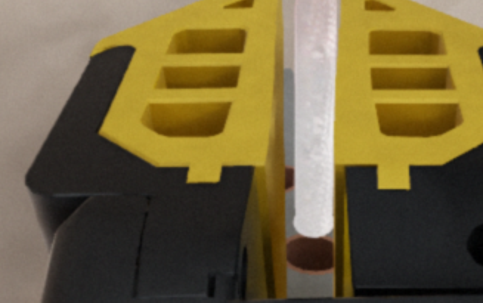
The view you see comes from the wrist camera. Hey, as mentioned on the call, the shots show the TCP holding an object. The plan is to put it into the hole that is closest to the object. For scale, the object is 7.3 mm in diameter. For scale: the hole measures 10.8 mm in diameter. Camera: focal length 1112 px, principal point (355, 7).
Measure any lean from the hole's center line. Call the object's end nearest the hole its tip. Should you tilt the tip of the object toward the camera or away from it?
toward

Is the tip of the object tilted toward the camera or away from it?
away

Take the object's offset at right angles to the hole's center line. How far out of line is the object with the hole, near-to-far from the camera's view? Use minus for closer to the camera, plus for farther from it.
+2.1 mm

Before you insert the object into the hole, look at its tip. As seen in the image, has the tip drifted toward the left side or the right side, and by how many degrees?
The right side, 4 degrees

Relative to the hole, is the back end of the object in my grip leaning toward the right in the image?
No
